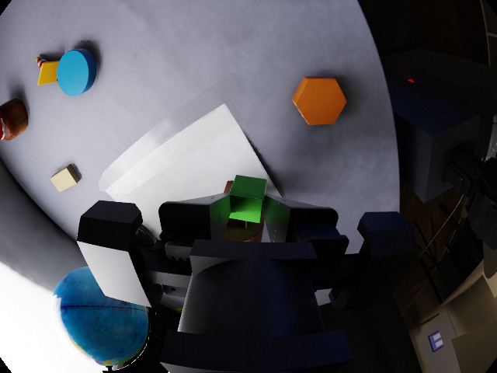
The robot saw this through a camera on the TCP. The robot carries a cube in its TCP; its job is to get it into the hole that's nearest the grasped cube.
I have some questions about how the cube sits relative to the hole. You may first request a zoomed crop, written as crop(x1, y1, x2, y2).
crop(190, 170, 300, 280)
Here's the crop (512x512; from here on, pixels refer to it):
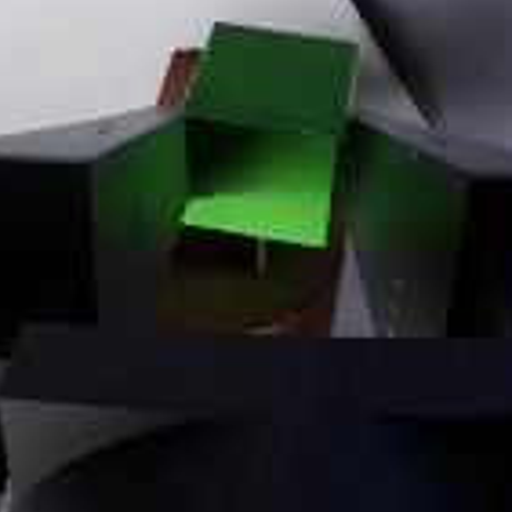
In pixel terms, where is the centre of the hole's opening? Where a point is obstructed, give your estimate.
(189, 214)
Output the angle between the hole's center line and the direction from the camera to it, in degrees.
45
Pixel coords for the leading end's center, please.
(266, 185)
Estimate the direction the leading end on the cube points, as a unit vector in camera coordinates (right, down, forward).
[-0.05, 0.77, 0.63]
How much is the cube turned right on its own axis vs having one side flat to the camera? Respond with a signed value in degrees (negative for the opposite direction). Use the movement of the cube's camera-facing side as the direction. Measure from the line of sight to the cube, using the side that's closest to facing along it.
-8
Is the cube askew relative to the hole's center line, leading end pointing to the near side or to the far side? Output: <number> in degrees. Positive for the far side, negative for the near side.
2
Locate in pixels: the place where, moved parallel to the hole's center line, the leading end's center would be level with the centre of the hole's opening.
(263, 231)
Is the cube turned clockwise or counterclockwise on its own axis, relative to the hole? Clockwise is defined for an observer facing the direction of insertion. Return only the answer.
Clockwise
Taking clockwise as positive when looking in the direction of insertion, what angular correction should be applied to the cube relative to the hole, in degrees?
-11°
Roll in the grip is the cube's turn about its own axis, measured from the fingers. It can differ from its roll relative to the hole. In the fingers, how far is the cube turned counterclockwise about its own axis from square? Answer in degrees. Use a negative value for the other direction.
-10
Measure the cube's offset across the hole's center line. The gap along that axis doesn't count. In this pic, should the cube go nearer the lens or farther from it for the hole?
Farther
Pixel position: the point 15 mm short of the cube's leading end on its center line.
(269, 126)
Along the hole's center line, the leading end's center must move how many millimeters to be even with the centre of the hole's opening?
12.4 mm
